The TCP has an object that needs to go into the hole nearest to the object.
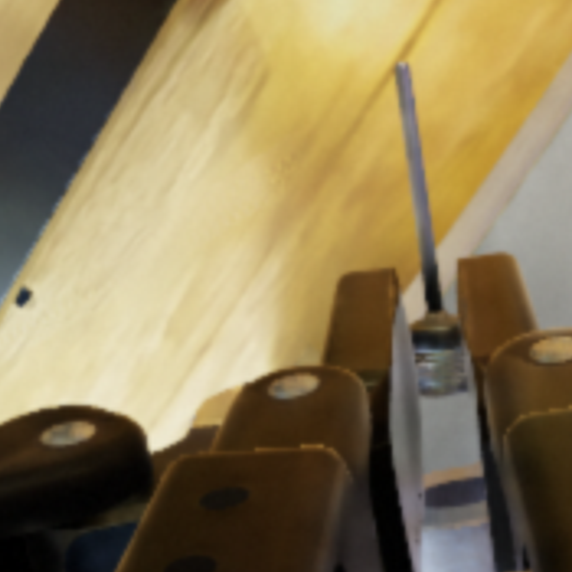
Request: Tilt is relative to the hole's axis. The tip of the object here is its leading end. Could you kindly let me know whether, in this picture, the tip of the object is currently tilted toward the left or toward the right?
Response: The tip is tilted toward the left.
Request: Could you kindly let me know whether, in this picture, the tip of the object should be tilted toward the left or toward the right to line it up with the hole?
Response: The tip should be tilted toward the right.
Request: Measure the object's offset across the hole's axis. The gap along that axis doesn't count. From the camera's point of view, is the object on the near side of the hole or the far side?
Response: The far side.
